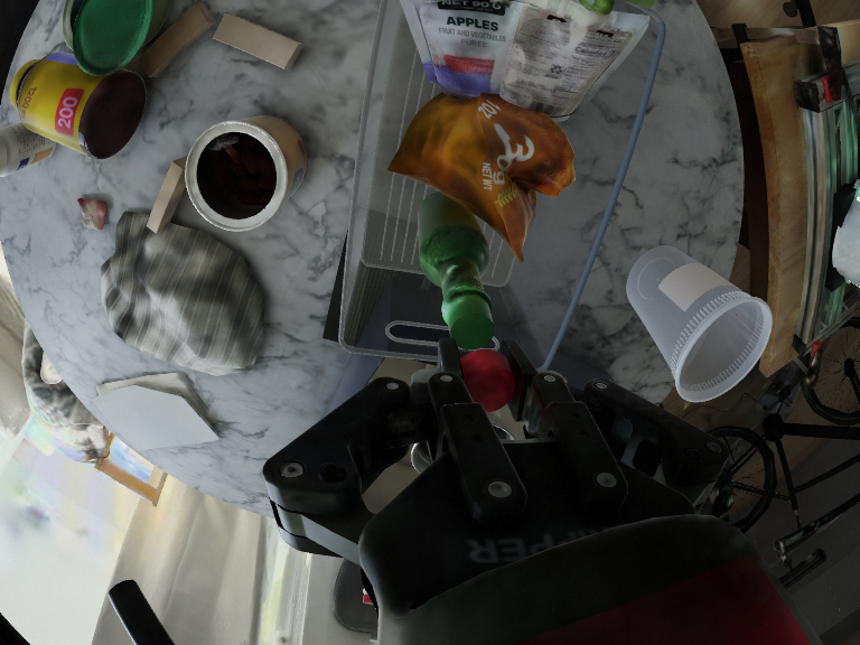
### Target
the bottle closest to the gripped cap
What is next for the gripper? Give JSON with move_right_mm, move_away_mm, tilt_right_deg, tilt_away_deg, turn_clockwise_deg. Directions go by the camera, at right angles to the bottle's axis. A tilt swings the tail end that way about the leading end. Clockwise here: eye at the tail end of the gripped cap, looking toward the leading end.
{"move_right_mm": -0.2, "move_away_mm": -4.7, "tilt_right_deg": -3, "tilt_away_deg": 6, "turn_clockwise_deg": 0}
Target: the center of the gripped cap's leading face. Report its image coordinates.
(481, 372)
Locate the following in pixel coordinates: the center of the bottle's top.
(472, 332)
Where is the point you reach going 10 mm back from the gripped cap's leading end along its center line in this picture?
(486, 386)
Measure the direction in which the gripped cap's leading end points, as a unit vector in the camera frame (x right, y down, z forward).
[-0.06, -0.46, 0.88]
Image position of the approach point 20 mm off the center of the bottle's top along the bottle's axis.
(478, 359)
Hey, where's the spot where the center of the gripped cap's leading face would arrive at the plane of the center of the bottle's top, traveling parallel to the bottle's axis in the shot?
(474, 340)
